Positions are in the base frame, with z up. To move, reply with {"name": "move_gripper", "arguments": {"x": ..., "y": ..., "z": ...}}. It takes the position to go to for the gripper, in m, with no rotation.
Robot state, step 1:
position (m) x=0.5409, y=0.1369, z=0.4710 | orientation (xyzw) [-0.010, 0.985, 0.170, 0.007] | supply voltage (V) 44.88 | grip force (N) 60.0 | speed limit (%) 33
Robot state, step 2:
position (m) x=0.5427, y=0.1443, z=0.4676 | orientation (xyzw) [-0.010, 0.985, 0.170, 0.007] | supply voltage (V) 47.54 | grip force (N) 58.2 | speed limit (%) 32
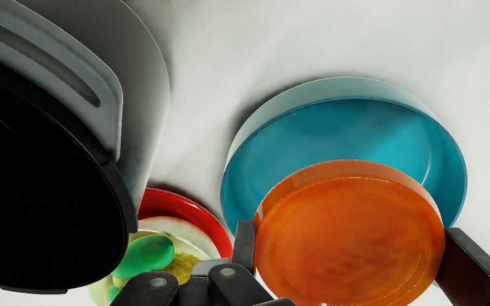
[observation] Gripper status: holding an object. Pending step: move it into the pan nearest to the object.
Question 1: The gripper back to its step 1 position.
{"name": "move_gripper", "arguments": {"x": 0.5409, "y": 0.1369, "z": 0.4710}}
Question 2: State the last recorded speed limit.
32%
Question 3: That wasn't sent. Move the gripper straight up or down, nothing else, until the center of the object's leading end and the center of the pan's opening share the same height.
{"name": "move_gripper", "arguments": {"x": 0.5427, "y": 0.1443, "z": 0.4307}}
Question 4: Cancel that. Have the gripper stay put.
{"name": "move_gripper", "arguments": {"x": 0.5427, "y": 0.1443, "z": 0.4676}}
